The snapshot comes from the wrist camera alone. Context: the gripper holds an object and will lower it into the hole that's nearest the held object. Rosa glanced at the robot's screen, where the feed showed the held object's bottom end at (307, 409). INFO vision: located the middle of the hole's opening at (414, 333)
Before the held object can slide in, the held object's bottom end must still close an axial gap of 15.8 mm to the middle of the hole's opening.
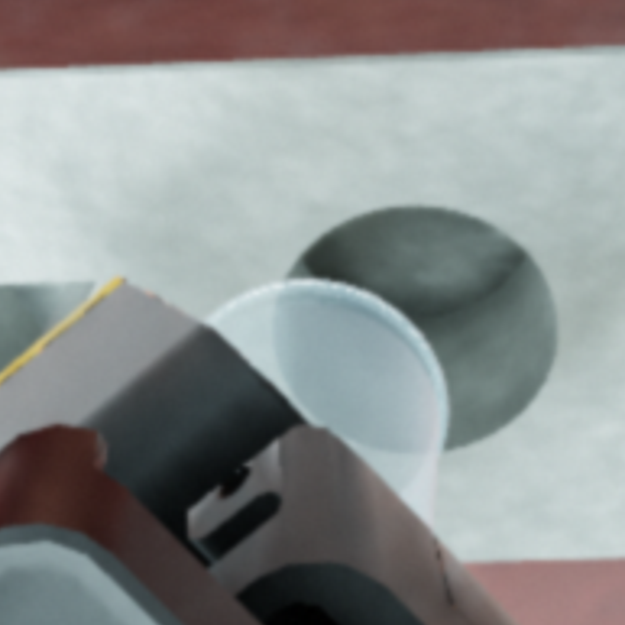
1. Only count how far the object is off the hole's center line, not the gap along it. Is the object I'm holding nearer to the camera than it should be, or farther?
It's farther than it should be.
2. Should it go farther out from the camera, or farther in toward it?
Farther in toward the camera, 1.1 mm.
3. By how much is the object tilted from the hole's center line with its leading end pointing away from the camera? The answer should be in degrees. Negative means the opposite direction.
8
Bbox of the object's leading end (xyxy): [167, 277, 448, 537]
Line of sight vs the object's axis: 25°
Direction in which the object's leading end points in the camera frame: [0.03, -0.24, 0.97]
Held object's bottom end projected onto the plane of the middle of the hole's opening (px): (313, 337)
